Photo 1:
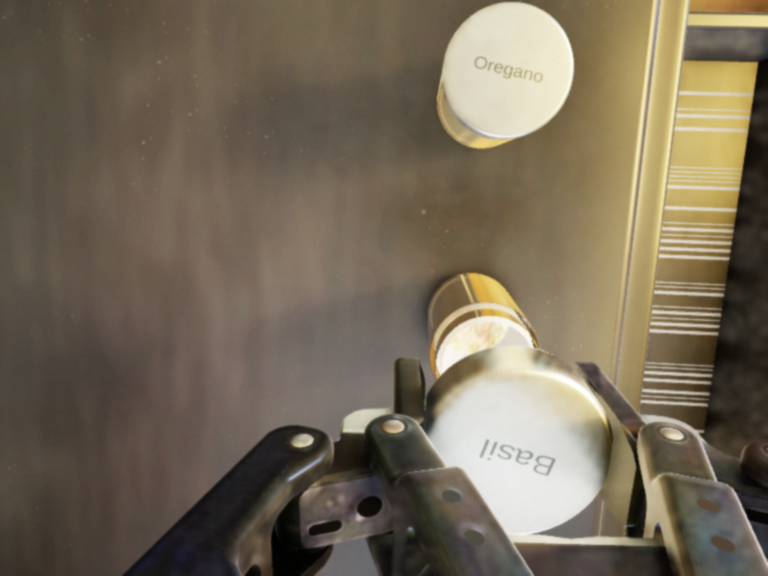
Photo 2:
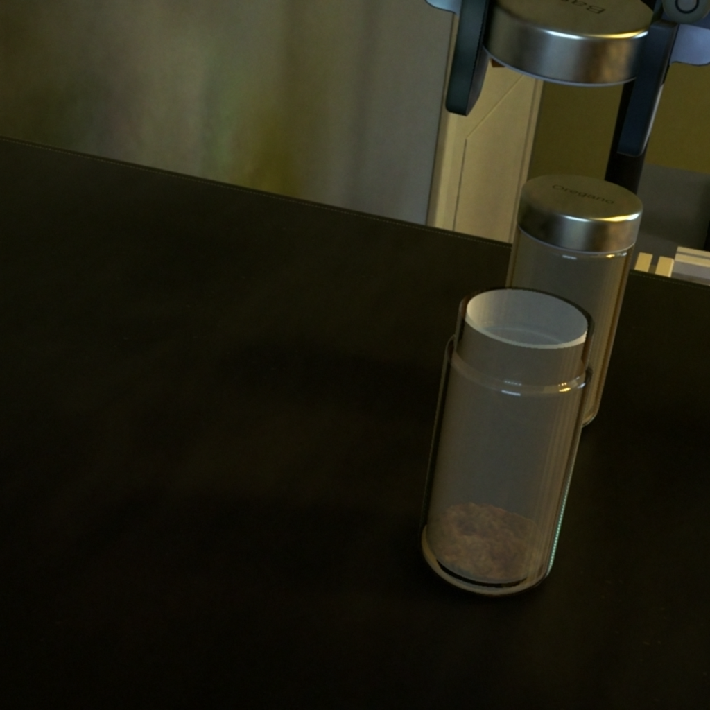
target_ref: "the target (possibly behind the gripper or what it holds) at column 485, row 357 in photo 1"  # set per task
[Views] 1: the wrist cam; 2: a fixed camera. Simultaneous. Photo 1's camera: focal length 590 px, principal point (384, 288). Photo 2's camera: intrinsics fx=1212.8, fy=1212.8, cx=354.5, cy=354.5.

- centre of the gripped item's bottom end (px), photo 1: (506, 426)
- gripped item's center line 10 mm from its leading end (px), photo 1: (514, 448)
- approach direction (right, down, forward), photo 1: [0.06, -0.19, 0.98]
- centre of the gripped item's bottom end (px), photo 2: (562, 53)
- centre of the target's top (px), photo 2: (520, 352)
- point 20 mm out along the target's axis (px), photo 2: (531, 291)
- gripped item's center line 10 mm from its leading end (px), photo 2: (570, 17)
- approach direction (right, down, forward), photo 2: [-0.09, 0.87, 0.48]
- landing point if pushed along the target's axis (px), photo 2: (512, 336)
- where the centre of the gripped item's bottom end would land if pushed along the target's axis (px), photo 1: (475, 334)
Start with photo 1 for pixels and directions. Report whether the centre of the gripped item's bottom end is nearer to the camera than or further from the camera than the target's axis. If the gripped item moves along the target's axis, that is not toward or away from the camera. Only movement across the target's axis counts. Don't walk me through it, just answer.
nearer
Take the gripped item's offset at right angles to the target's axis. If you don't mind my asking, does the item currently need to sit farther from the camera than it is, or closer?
farther
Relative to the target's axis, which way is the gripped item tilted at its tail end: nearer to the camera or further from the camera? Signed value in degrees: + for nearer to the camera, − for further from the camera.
-7
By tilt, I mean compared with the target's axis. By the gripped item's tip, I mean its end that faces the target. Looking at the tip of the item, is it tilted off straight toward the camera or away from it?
Toward
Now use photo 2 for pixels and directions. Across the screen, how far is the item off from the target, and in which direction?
3.1 mm to the left
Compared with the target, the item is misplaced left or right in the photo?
Left
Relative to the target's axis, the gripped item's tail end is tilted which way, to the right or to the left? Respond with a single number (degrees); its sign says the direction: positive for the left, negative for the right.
-2
